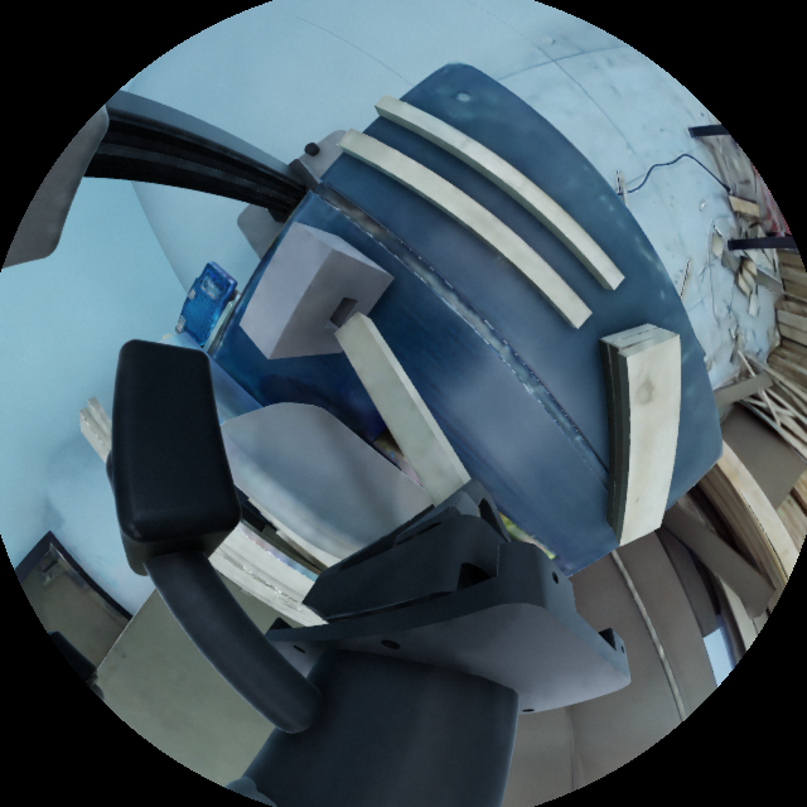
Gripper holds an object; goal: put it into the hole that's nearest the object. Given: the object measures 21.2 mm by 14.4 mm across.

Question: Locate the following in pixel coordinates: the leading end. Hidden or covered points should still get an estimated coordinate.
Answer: (352, 325)
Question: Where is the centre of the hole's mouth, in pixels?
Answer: (341, 313)
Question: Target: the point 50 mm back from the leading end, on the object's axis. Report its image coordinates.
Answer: (388, 385)
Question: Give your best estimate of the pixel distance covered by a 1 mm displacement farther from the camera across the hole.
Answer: 0.7
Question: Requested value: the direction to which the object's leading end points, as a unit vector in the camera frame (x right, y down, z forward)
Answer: [-0.49, -0.80, 0.35]
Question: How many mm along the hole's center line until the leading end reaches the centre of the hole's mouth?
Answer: 15.2 mm
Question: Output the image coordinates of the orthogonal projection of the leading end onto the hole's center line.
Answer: (356, 326)
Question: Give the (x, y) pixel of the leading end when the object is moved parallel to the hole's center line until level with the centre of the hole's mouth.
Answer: (337, 312)
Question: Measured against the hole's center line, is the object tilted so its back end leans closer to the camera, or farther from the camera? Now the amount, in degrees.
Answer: Closer, 14.3°
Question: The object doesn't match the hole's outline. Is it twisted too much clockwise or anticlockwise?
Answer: clockwise
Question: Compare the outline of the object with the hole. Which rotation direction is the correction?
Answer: Counterclockwise
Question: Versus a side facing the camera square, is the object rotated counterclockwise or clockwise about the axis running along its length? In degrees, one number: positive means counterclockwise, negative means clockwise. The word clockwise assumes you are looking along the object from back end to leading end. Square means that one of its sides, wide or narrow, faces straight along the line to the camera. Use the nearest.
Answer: 20.6
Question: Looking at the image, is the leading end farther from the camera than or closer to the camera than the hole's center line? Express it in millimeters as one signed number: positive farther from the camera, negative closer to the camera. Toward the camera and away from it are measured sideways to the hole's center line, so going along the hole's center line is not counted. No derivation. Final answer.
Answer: -5.2
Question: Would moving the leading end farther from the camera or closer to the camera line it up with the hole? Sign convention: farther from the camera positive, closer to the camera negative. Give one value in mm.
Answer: 5.2
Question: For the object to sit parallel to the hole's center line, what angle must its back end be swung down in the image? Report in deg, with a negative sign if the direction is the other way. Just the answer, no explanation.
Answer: -13.0
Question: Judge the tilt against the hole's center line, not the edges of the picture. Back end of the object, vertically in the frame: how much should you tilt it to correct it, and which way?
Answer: 13.0°, up
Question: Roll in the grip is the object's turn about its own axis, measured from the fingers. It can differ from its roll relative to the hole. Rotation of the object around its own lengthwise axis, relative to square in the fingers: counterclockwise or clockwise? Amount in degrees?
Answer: Clockwise, 6.2°
